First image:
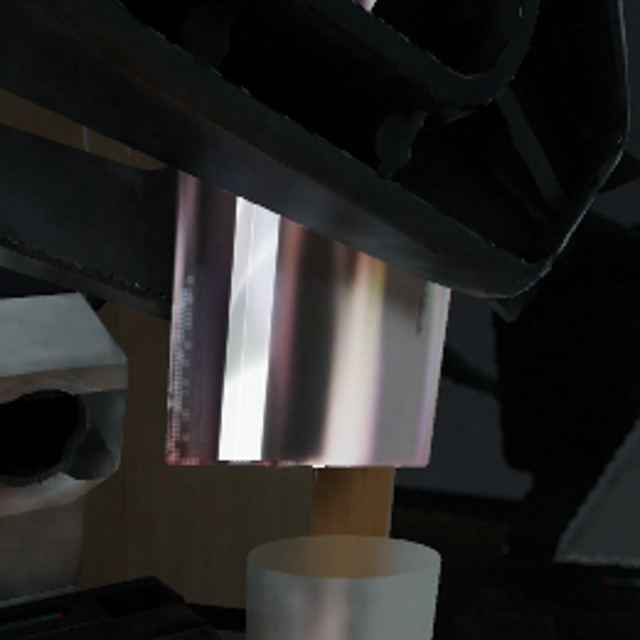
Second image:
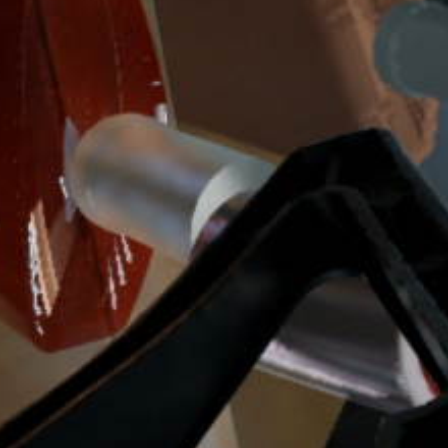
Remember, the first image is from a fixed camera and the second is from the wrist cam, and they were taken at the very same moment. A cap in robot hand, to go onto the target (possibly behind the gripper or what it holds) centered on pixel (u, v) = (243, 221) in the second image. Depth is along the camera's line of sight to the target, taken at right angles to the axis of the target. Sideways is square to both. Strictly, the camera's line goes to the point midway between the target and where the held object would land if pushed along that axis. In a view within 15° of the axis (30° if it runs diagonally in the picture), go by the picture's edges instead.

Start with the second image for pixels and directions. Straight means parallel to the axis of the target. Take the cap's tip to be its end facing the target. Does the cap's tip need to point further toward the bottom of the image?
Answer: No
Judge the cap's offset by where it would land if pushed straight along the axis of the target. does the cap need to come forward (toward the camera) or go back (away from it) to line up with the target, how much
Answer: back, 2.5 mm
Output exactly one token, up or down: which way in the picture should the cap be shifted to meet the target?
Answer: up
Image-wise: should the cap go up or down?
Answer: Up
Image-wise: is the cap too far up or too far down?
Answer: Too far down
